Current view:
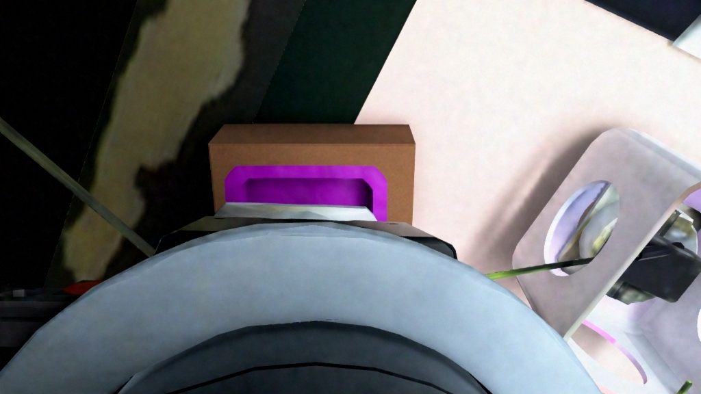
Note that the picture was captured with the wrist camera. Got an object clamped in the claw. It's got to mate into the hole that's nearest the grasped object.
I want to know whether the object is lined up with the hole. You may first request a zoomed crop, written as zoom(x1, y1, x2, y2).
zoom(150, 60, 450, 360)
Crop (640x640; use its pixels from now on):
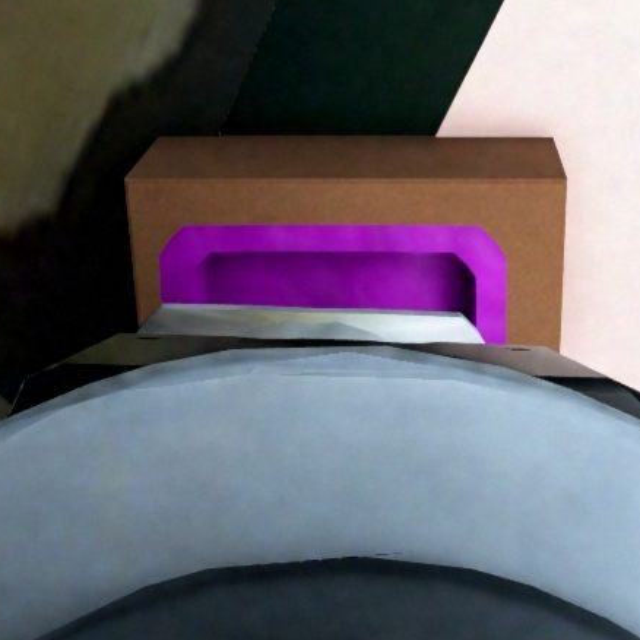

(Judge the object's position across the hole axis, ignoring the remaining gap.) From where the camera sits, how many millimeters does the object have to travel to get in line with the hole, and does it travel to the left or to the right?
2.1 mm, to the right

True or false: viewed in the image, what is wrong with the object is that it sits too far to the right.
False

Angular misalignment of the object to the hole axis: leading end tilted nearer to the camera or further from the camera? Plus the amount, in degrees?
further, 2 degrees

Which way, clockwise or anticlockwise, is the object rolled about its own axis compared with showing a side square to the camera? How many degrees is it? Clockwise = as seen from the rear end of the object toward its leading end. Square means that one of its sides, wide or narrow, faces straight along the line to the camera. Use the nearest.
anticlockwise, 1 degree

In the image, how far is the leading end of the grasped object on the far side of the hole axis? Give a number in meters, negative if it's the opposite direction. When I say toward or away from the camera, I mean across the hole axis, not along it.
-0.0081

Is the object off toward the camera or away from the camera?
toward the camera

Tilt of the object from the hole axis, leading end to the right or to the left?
left

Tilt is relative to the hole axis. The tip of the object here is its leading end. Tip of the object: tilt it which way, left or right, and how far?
4° to the right

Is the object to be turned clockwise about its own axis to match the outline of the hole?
no

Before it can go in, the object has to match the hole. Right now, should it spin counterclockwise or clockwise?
counterclockwise
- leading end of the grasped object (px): x=309, y=449
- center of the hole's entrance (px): x=336, y=374
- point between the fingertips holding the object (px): x=305, y=549
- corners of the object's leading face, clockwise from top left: x=133, y=297, x=488, y=308, x=466, y=585, x=141, y=581
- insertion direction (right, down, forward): [0.01, -0.37, 0.93]
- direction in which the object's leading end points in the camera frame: [-0.07, -0.36, 0.93]
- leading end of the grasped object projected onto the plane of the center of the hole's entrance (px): x=332, y=333
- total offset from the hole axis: 0.0083 m
